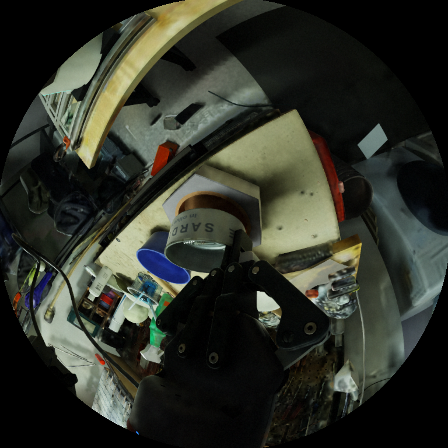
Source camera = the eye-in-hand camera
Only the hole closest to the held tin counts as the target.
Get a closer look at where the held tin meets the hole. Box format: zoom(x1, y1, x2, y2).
zoom(150, 160, 270, 280)
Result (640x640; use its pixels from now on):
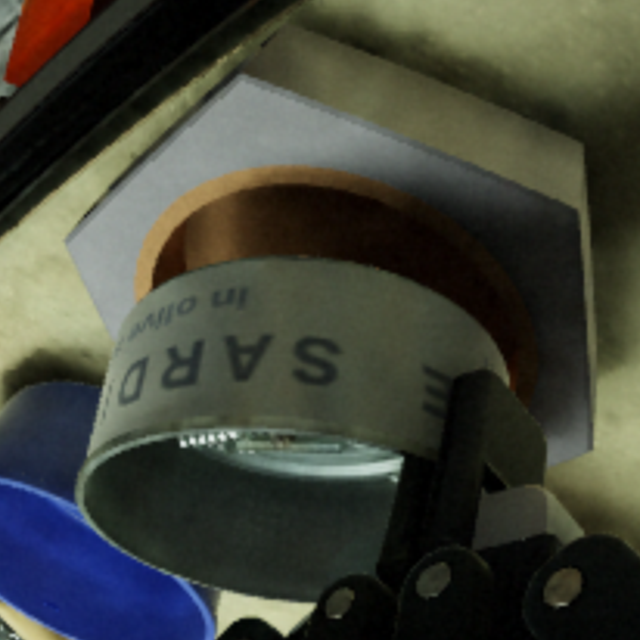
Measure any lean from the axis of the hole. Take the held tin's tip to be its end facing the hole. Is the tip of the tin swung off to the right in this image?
No.
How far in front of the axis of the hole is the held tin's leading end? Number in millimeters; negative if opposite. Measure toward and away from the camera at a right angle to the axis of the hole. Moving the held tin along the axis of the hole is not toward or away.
0.7
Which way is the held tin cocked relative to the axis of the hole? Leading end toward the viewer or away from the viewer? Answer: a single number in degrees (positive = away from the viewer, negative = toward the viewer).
-8
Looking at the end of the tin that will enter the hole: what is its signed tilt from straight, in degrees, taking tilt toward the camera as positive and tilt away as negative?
8°
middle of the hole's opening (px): (326, 348)
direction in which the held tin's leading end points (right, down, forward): [0.03, -0.81, 0.58]
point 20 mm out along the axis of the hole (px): (300, 414)
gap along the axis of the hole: 11.0 mm
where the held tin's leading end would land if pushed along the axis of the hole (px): (324, 345)
